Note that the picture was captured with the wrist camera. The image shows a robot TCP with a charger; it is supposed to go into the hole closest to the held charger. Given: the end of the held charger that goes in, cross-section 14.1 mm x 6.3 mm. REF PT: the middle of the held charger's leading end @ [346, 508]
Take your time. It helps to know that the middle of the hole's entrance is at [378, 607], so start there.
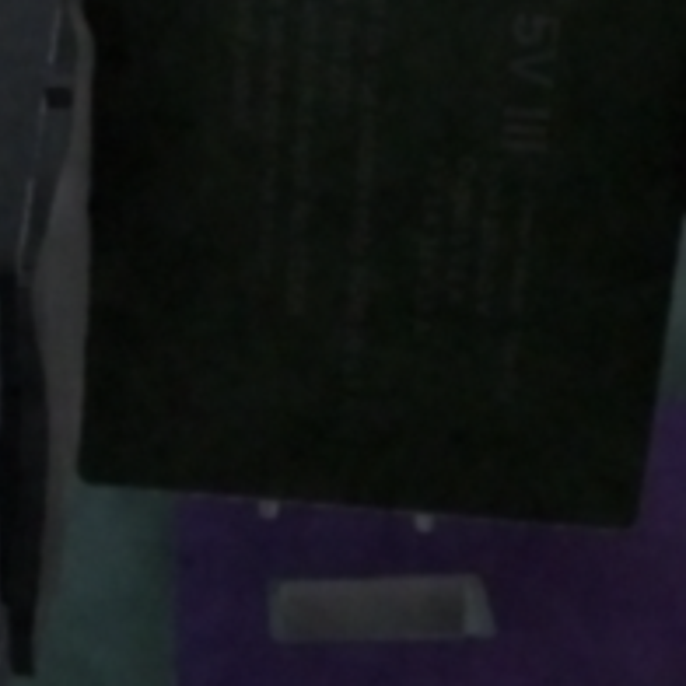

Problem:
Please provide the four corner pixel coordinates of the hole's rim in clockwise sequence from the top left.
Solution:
[279, 581], [467, 577], [482, 633], [285, 637]
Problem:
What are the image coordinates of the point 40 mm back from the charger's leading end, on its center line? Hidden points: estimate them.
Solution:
[380, 42]
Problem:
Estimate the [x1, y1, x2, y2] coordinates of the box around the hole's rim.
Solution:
[279, 577, 482, 637]
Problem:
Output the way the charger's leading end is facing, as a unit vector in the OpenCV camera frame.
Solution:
[-0.02, 0.93, 0.38]
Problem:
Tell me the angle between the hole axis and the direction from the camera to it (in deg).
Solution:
56°
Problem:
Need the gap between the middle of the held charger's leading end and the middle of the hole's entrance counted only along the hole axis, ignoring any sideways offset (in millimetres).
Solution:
8 mm
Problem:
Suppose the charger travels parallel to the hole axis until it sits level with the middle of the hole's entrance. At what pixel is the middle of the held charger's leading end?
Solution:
[345, 587]
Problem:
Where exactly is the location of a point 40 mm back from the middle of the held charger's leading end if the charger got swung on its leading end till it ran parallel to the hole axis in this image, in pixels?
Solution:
[349, 42]
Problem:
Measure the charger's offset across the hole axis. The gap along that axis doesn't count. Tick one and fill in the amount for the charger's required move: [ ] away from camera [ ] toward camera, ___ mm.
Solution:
Toward camera, 3 mm
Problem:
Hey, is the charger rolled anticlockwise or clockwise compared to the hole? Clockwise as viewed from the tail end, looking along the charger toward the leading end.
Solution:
Clockwise
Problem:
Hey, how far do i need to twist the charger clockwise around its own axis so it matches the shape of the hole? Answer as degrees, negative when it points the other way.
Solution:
-7
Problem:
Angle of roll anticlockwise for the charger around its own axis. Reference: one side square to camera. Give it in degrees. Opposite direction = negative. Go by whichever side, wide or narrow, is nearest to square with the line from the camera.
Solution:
1
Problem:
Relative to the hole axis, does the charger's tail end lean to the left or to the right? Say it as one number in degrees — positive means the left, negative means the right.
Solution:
-3
